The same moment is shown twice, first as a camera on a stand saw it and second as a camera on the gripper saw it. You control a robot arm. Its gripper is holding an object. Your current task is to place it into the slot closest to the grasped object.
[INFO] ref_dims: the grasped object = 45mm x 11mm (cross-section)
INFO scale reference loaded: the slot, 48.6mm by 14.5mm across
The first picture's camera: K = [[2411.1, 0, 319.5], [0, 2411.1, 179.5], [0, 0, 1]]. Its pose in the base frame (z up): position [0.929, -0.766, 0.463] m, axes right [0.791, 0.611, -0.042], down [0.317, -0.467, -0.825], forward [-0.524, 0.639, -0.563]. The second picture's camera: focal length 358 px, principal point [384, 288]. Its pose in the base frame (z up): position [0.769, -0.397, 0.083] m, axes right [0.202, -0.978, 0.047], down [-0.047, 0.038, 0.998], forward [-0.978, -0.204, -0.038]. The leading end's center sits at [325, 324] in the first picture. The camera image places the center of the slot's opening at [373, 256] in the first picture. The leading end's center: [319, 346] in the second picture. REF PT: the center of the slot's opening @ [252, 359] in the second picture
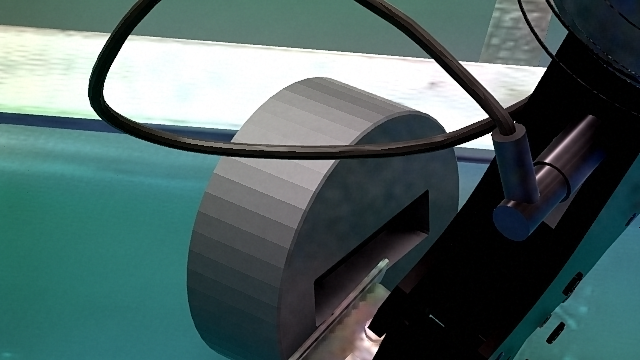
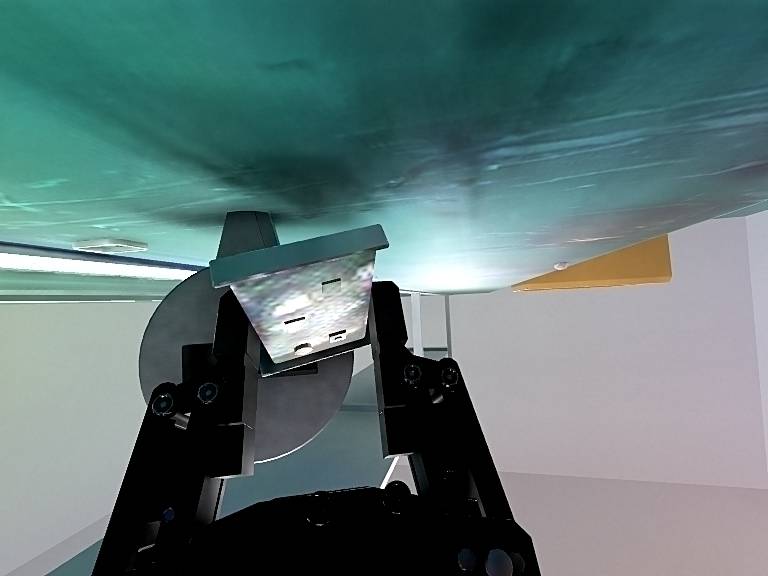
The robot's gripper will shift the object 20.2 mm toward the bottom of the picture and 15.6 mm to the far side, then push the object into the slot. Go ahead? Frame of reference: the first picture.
No. That move goes the wrong way. Tilt the object's rear end 16 degrees toward the top of the picture and 22 degrees to the near side, pivoting on its leading end. Twist it 13 degrees clockwise, as seen from its rear end. Move the object 20.2 mm toward the top of the picture and 15.6 mm to the far side. Then slide it straight in.
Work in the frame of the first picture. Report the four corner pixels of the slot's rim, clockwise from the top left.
[313, 280], [428, 188], [429, 234], [316, 327]
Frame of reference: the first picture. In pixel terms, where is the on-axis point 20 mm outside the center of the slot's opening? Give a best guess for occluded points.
[437, 283]
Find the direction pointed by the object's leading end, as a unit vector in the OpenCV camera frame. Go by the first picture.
[-0.77, -0.62, 0.18]
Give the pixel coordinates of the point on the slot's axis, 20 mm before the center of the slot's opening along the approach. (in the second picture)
[242, 369]
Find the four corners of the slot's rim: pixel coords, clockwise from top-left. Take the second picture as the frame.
[181, 344], [316, 336], [318, 373], [182, 385]
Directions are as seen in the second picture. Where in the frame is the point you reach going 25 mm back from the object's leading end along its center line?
[315, 319]
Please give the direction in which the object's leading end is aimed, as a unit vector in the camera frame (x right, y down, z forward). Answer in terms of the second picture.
[-0.09, 0.48, 0.87]
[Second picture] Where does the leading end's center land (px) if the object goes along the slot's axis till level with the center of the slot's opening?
[319, 345]
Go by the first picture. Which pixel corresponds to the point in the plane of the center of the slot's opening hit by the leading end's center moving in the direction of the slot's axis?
[313, 318]
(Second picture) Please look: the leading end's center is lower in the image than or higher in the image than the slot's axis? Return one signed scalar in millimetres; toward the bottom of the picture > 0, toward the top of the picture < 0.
-5.0
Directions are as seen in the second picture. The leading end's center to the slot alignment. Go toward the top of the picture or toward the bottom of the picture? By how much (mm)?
5.0 mm down
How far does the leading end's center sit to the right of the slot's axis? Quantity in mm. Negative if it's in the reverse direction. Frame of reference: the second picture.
25.0
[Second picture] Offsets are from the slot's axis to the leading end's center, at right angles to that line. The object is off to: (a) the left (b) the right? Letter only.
b
